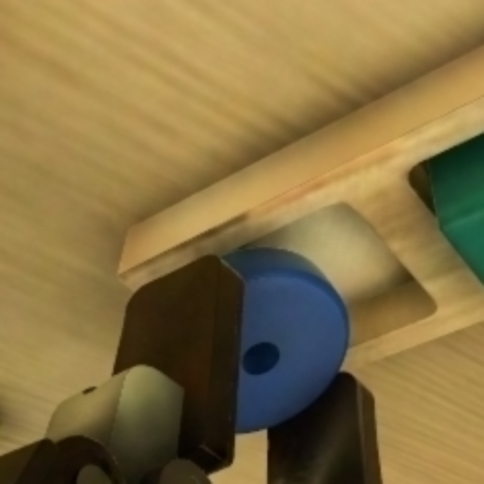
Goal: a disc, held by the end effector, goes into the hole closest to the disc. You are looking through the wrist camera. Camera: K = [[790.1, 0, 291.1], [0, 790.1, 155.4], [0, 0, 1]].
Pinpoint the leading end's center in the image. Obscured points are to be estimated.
[244, 326]
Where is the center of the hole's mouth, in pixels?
[314, 294]
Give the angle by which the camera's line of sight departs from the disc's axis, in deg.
40.8
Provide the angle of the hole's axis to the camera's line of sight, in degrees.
50.6
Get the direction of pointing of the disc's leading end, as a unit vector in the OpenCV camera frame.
[-0.35, -0.41, 0.84]
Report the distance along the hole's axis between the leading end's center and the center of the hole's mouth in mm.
9 mm
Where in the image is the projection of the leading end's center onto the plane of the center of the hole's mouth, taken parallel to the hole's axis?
[246, 291]
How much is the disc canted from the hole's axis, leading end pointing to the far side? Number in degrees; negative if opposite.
+15.7
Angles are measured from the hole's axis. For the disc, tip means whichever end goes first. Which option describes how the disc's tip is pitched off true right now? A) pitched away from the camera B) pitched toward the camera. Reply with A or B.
A
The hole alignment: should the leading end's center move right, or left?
right
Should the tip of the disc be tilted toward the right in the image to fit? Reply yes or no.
yes
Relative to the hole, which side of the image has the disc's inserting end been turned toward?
Left
